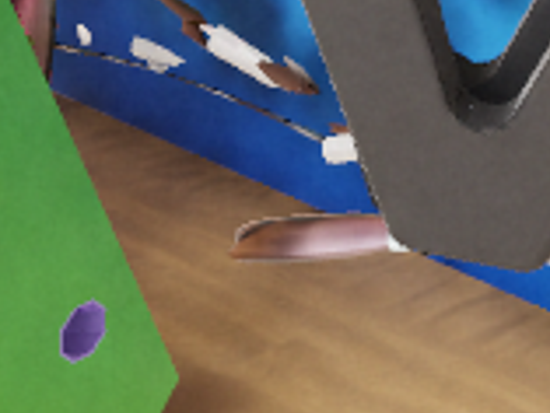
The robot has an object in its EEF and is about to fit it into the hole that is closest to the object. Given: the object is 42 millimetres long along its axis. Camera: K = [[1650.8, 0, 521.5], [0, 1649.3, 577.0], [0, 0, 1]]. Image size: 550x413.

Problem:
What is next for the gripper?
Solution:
Tilt the object's tail end 5 deg toward the viewer, pivoting on its leading end. Move the object 7.9 mm toward the bottom of the picture. Then slide it straight in.

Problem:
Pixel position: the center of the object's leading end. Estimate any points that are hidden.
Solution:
(229, 242)

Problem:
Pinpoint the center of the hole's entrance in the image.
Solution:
(83, 331)

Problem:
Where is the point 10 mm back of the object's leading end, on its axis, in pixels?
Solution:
(327, 235)

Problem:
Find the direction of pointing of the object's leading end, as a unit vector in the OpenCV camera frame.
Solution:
[-0.98, 0.02, 0.20]

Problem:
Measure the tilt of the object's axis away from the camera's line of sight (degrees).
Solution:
69 deg

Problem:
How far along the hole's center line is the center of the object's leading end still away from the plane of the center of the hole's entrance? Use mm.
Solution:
16.8 mm

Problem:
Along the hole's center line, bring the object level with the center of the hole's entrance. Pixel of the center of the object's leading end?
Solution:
(77, 251)
